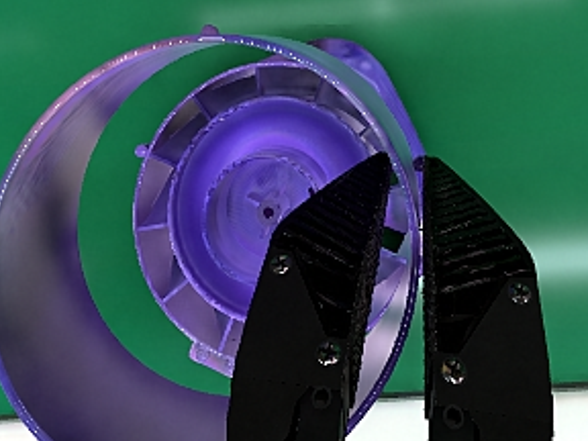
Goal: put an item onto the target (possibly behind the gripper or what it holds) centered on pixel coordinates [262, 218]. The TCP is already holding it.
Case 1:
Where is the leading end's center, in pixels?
(246,207)
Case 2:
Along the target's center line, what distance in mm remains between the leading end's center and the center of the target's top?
17.1 mm
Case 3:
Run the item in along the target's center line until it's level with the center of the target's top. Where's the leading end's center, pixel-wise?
(259,197)
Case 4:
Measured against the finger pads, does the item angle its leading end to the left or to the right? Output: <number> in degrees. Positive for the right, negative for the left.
-5.8
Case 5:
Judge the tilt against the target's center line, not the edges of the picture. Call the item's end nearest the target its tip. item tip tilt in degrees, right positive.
-4.0
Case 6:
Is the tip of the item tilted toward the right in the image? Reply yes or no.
no
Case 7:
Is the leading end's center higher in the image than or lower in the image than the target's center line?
higher
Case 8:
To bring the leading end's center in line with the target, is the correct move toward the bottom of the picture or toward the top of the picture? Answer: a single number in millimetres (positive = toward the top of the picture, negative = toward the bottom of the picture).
-8.1
